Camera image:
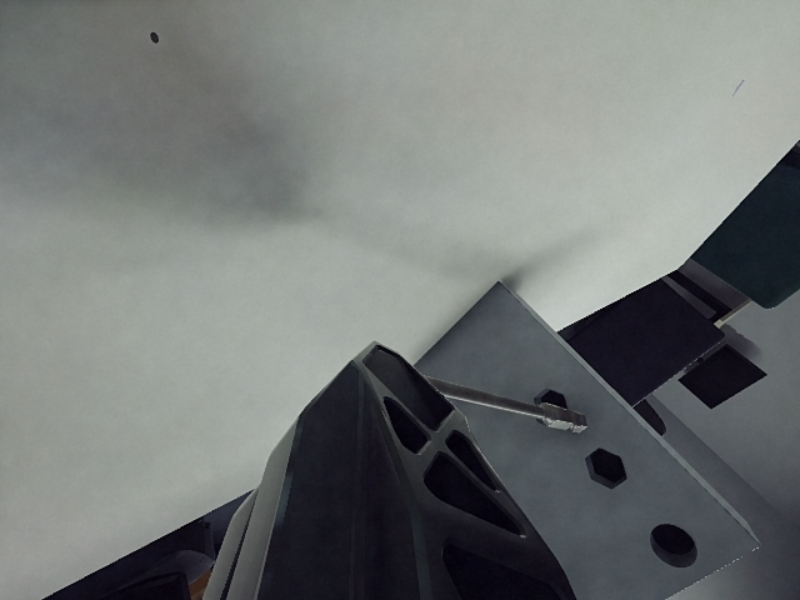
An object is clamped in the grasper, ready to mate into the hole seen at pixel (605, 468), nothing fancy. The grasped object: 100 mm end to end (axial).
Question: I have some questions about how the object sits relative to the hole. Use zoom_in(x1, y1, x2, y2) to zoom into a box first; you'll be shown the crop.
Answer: zoom_in(470, 270, 710, 510)
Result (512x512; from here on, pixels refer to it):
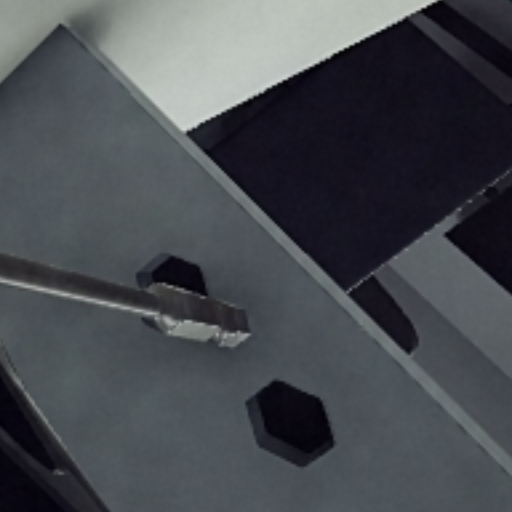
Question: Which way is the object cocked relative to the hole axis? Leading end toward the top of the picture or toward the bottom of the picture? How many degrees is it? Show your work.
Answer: Leading end at x=230, y=324
50 mm back along its center line: x=70, y=285
If it were straight, that would be at x=149, y=358
The difference has a component of 68.2 px toward the top of the picture
At about 9.09 px/mm, that's 68.2 / 9.09 = 7.5 mm
Its rear end leans asin(7.5 / 50) = 9° that way, so its leading end points toward the bottom of the picture
=> down, 9°
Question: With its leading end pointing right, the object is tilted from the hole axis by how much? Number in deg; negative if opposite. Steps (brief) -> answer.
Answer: Leading end at x=230, y=324
50 mm back along its center line: x=70, y=285
If it were straight, that would be at x=149, y=358
The difference has a component of 78.2 px left
At about 8.71 px/mm, that's 78.2 / 8.71 = 9.0 mm
Its rear end leans asin(9.0 / 50) = 10° that way, so its leading end points right
=> 10
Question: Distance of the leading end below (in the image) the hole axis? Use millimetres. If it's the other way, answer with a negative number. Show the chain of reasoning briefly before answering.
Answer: Leading end at x=230, y=324, hole at x=288, y=423
Gap along the axis ≈ 11.7 mm
Pushed straight in, it lands at x=242, y=319
Its miss has a component of 101.4 px toward the top of the picture
Scale that way ≈ 6.33 px/mm
Offset = 101.4 / 6.33 = 16.0 mm
=> -16.0
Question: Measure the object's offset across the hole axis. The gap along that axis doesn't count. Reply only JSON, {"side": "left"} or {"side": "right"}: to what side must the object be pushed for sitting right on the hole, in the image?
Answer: {"side": "right"}
